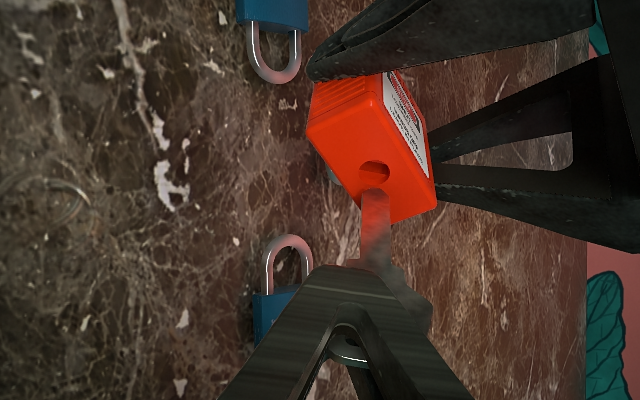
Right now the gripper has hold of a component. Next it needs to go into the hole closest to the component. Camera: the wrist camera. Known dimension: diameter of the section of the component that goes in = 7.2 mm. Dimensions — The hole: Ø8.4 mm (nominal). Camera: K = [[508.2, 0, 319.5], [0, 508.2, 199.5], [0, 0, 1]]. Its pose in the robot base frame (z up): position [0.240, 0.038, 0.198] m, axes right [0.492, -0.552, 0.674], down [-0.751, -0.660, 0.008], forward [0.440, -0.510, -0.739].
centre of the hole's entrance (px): (374, 172)
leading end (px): (375, 190)
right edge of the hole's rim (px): (390, 172)
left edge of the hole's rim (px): (358, 173)
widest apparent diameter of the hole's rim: 32 px
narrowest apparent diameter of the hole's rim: 25 px
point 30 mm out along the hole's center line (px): (374, 256)
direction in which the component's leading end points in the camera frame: [0.09, -0.58, 0.81]
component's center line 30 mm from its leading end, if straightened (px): (376, 276)
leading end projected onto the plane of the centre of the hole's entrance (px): (375, 187)
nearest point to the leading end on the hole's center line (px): (374, 176)

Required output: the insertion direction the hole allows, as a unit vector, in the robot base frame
[0.86, 0.00, -0.51]

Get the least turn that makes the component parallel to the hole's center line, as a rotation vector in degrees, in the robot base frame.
[2, -2, 4]

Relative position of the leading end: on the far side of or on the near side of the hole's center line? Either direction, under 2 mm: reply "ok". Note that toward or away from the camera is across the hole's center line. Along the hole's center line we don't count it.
far side

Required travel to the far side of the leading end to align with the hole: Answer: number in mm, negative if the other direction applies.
-5

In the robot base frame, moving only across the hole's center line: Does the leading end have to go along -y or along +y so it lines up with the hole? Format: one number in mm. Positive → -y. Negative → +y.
-4

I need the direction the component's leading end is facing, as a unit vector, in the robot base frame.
[0.84, -0.08, -0.54]

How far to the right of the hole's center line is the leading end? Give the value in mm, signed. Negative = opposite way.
0

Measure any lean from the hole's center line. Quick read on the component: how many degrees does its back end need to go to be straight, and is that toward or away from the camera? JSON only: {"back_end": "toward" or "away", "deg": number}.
{"back_end": "away", "deg": 5}

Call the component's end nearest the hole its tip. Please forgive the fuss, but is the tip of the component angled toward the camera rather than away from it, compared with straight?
No

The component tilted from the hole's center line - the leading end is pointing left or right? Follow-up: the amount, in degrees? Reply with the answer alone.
right, 1°
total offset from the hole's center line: 5 mm
